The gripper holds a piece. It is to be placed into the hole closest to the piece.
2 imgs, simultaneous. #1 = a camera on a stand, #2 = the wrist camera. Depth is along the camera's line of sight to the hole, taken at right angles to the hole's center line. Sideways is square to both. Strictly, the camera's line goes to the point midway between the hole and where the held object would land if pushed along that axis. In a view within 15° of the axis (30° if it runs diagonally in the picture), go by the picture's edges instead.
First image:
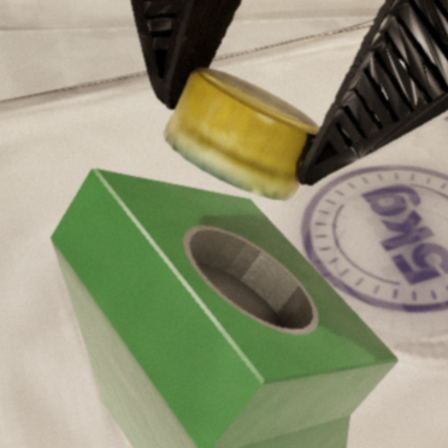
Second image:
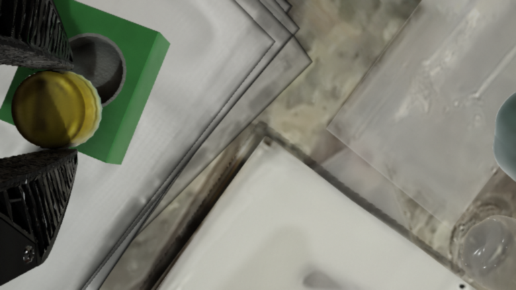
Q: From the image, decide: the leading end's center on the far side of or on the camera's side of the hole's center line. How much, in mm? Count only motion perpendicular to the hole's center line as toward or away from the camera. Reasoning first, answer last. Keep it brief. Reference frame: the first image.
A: The first image: leading end at (230, 163), hole at (253, 277)
The second image: leading end at (65, 109), hole at (87, 71)
Let g be the gap along the axis, d the offset away from the first image's camera, and s the offset to the right in the first image
s ≈ -16.4 mm
In the first image it looks 15.3 mm out along the axis: 0.92 g + 0.39 d + 0.03 s = 15.3
In the second image it looks 16.2 mm across the axis (down is positive): 0.65 d - 0.76 s = 16.2
Solving: g = 14.7 mm, d = 5.7 mm
=> far side, 5.7 mm
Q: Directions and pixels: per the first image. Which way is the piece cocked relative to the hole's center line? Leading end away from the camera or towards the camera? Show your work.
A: Leading end at (230, 163)
10 mm back along its center line: (252, 117)
If it were straight, that would be at (259, 121)
The difference has a component of 0.3 px away from the camera
At about 1.19 px/mm, that's 0.3 / 1.19 = 0.3 mm
Its back end leans asin(0.3 / 10) = 2° that way, so its leading end points towards the camera
=> towards
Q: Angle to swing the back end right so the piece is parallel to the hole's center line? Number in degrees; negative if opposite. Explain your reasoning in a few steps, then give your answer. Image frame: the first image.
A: Leading end at (230, 163)
10 mm back along its center line: (252, 117)
If it were straight, that would be at (259, 121)
The difference has a component of 7.8 px left
At about 5.33 px/mm, that's 7.8 / 5.33 = 1.5 mm
Its back end leans asin(1.5 / 10) = 9° that way, so its leading end points right
=> 9
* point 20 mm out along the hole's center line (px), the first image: (312, 198)
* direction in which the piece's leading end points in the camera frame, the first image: [-0.45, 0.83, 0.33]
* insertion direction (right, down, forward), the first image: [-0.57, 0.75, 0.34]
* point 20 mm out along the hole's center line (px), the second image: (65, 60)
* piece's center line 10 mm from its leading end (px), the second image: (52, 109)
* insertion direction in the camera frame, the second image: [0.08, 0.08, 0.99]
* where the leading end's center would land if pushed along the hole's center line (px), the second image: (81, 114)
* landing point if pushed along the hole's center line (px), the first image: (191, 221)
